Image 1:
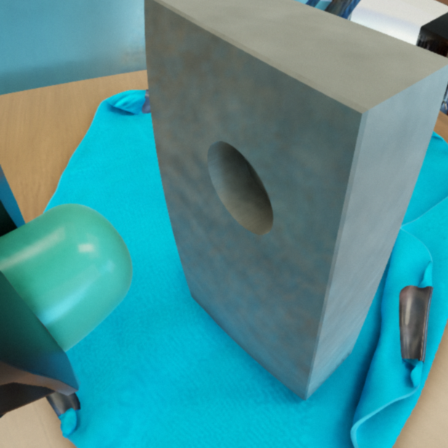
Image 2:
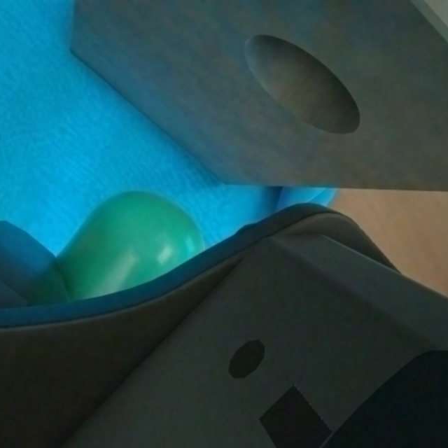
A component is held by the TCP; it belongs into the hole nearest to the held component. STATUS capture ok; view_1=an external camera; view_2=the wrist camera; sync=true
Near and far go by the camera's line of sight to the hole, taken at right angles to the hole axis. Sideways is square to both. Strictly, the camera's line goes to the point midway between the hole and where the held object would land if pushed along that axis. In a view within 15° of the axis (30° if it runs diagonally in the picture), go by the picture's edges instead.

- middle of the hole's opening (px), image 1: (237, 189)
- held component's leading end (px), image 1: (124, 241)
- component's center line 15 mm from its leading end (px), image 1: (62, 270)
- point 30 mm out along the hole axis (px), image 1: (121, 251)
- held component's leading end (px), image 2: (186, 212)
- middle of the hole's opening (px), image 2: (299, 87)
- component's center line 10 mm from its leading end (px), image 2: (144, 253)
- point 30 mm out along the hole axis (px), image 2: (191, 229)
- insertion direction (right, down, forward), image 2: [0.61, -0.79, -0.03]
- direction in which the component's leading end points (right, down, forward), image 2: [0.72, -0.69, -0.10]
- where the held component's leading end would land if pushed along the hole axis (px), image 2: (289, 79)
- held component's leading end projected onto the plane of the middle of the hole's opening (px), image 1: (231, 185)

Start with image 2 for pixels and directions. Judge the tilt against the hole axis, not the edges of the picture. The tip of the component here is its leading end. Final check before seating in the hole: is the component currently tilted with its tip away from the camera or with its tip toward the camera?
It is tilted with its tip 4.1° toward the camera.

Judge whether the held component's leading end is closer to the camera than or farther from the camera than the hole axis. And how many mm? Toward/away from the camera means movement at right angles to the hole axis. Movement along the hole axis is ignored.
0.1 mm closer

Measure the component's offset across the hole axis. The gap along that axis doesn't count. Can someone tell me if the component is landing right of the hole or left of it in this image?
It's landing left of it.

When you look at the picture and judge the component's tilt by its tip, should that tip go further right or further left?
The tip should go further left.

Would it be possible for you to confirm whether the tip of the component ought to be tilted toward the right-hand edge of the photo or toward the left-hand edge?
It ought to be tilted toward the left-hand edge.

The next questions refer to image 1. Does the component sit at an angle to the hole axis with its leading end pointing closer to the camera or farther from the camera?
closer
